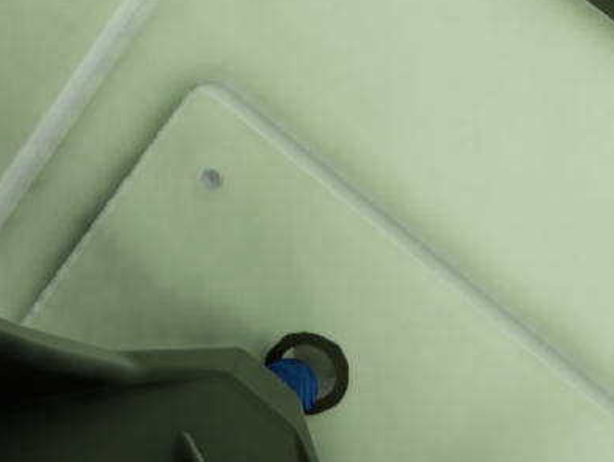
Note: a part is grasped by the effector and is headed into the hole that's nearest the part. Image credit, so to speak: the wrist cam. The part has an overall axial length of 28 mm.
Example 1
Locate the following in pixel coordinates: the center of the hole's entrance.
x=306, y=373
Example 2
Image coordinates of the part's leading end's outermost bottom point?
x=290, y=413
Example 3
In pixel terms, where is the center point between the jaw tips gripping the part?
x=215, y=404
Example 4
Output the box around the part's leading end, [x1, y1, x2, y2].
[265, 357, 318, 413]
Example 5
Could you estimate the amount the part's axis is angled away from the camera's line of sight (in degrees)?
24
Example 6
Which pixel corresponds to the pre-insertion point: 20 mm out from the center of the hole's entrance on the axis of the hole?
x=272, y=425
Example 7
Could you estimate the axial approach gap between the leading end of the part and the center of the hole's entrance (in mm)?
1.1
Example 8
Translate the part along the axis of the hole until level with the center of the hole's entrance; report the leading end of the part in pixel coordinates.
x=293, y=383
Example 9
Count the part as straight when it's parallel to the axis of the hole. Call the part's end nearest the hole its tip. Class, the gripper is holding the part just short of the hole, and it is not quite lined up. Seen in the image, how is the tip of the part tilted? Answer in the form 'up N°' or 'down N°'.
down 8°
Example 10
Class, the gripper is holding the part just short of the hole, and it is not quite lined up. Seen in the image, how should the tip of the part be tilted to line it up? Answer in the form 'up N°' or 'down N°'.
up 8°
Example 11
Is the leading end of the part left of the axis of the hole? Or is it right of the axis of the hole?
Left
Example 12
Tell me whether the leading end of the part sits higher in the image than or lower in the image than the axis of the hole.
Lower
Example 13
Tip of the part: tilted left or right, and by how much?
Right by 7°
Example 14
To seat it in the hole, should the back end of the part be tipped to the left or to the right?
right
